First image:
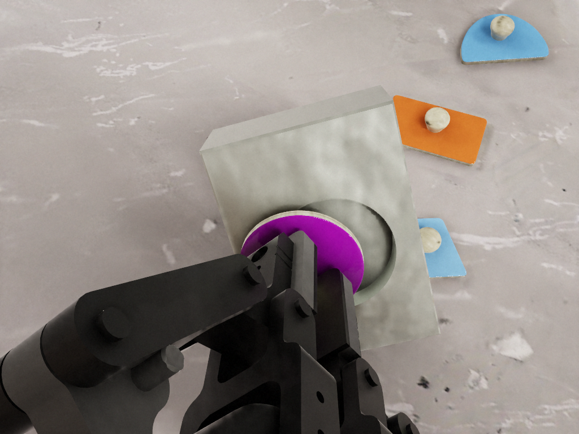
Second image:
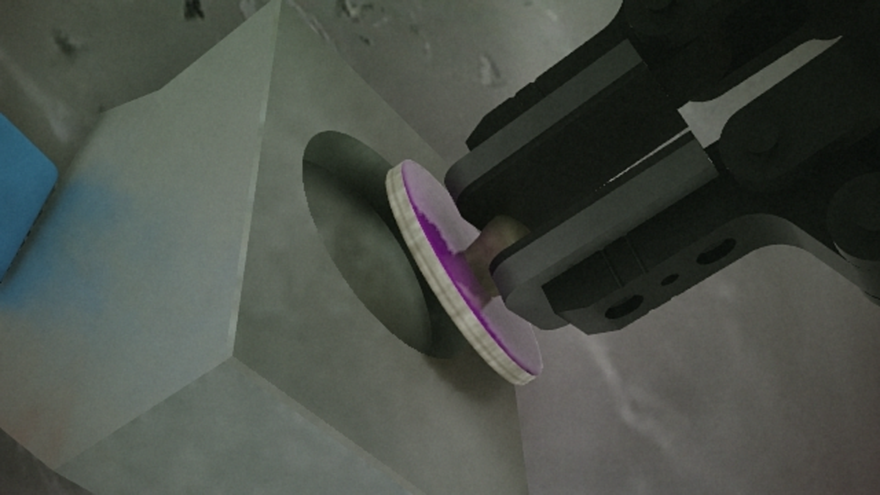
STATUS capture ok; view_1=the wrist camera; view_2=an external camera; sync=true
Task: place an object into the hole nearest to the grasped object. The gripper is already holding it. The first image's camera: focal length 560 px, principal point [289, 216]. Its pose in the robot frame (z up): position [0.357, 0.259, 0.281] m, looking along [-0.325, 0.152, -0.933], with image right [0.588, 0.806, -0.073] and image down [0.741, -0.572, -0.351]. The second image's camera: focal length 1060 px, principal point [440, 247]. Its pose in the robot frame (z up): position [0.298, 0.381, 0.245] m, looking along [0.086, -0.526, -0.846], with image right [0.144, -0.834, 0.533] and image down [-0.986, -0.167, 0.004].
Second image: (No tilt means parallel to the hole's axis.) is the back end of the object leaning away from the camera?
yes

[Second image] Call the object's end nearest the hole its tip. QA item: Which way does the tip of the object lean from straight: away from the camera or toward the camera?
The tip leans 10° toward the camera.

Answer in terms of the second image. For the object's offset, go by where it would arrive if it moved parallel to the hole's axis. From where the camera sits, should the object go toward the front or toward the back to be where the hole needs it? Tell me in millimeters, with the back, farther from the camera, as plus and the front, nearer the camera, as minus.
-4.0 mm

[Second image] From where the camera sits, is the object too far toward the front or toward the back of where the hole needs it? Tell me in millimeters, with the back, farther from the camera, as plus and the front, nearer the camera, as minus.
+4.0 mm
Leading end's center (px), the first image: [301, 262]
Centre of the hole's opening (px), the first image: [334, 256]
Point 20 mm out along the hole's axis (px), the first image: [337, 283]
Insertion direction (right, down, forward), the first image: [0.02, -0.37, 0.93]
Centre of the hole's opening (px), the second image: [392, 241]
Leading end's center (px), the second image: [457, 276]
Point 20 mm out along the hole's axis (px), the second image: [488, 180]
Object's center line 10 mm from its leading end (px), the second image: [507, 245]
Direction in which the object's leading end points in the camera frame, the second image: [-0.83, 0.52, 0.21]
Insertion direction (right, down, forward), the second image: [-0.78, 0.49, 0.38]
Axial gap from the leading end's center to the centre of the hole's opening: 5.1 mm
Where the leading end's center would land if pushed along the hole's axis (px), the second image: [434, 290]
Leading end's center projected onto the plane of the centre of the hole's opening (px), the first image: [301, 255]
